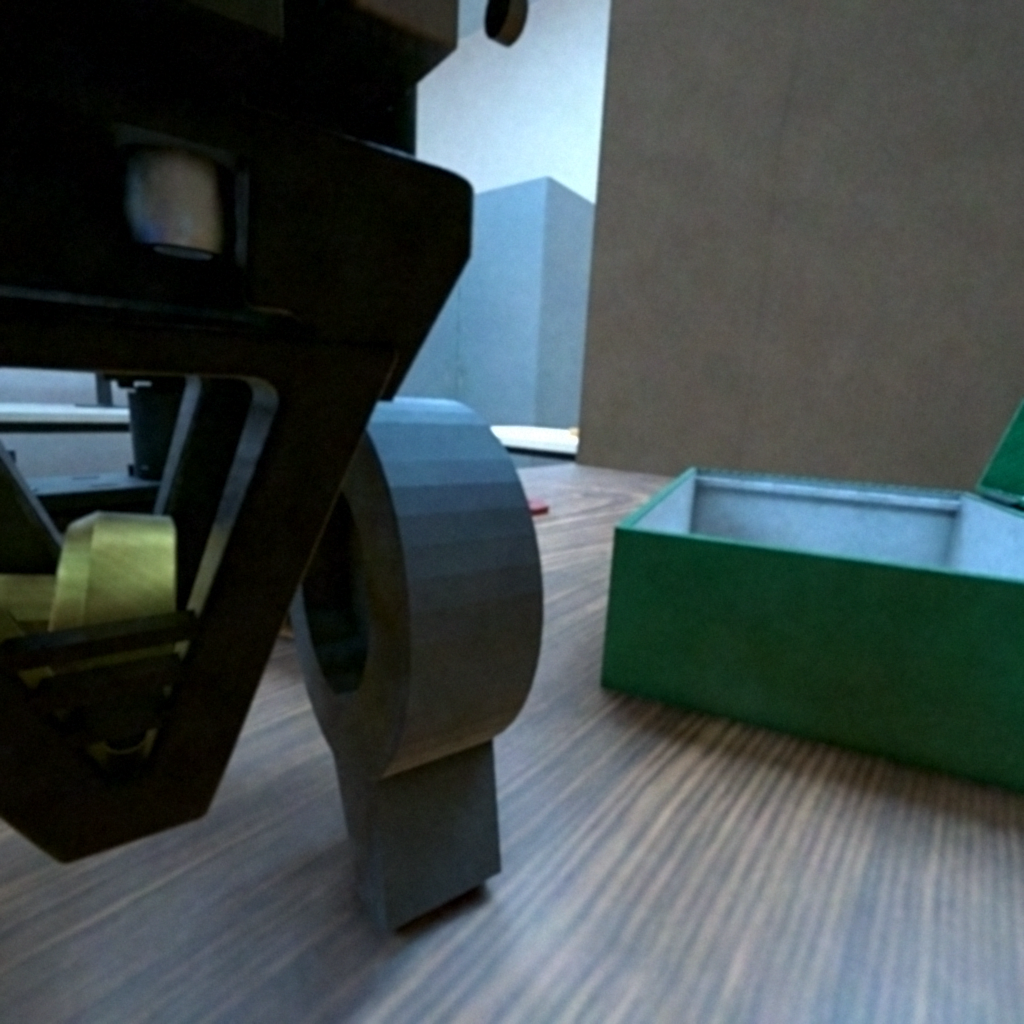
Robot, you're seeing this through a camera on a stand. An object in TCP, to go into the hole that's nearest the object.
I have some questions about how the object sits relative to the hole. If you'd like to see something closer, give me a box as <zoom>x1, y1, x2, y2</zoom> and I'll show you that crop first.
<zoom>0, 400, 620, 1020</zoom>
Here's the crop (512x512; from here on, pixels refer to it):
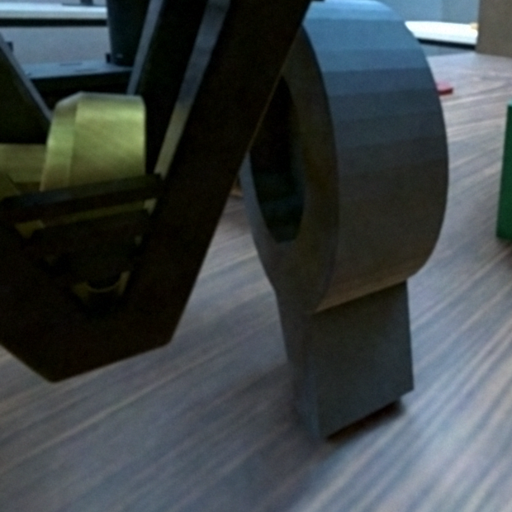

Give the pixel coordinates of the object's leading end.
[131, 204]

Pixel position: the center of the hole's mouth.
[271, 152]

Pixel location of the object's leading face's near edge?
[142, 206]

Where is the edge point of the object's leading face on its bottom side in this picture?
[122, 319]

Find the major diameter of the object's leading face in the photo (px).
224 px

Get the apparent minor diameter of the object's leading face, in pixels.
19 px

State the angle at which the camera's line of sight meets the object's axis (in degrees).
85.8°

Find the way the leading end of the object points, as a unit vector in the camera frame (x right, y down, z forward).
[0.81, 0.08, 0.58]

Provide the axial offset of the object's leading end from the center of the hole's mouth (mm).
26.8 mm

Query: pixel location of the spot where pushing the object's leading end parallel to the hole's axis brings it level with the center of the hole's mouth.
[279, 178]

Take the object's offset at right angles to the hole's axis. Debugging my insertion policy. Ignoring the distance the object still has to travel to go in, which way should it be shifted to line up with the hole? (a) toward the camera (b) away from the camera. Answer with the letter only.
b

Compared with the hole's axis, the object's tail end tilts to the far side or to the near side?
near side

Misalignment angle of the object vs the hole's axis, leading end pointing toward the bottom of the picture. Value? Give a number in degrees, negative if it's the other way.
8.2

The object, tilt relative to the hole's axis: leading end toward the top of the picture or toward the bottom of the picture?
down
